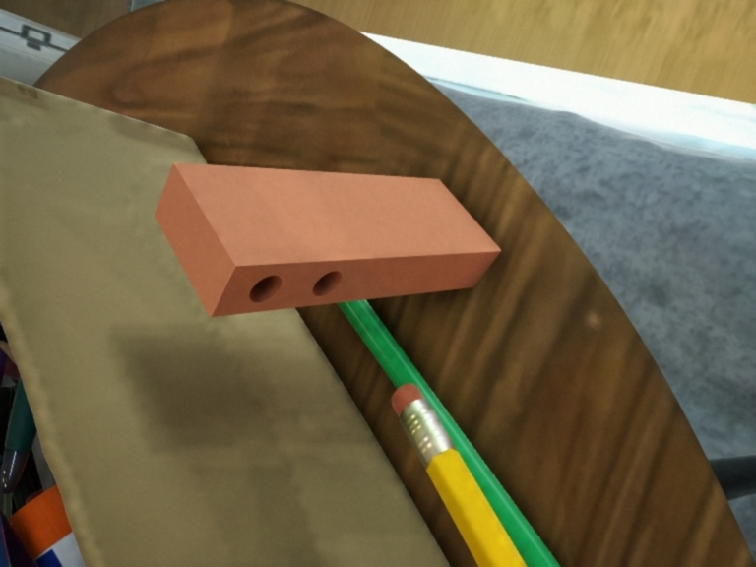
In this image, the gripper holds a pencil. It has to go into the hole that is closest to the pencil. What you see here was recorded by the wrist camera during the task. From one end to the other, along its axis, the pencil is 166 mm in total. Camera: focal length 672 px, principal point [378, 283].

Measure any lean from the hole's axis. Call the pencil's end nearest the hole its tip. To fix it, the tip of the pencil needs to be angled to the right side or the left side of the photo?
It needs to be angled to the left side.
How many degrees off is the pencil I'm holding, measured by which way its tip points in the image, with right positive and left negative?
4°
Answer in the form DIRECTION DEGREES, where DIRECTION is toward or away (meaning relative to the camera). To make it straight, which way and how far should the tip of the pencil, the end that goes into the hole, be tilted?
toward 15
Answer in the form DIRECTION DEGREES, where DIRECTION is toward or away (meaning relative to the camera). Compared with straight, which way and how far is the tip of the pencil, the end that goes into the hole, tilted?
away 15
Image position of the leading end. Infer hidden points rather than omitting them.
[402, 392]
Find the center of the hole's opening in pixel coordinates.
[327, 283]
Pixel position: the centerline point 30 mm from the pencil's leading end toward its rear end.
[471, 511]
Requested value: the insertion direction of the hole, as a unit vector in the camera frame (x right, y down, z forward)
[-0.52, -0.71, 0.47]
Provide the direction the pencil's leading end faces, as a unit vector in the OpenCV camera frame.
[-0.39, -0.61, 0.68]
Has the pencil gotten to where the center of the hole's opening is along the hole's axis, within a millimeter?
No
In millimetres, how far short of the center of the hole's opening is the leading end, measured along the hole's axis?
33 mm
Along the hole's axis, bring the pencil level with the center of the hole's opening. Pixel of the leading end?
[328, 282]
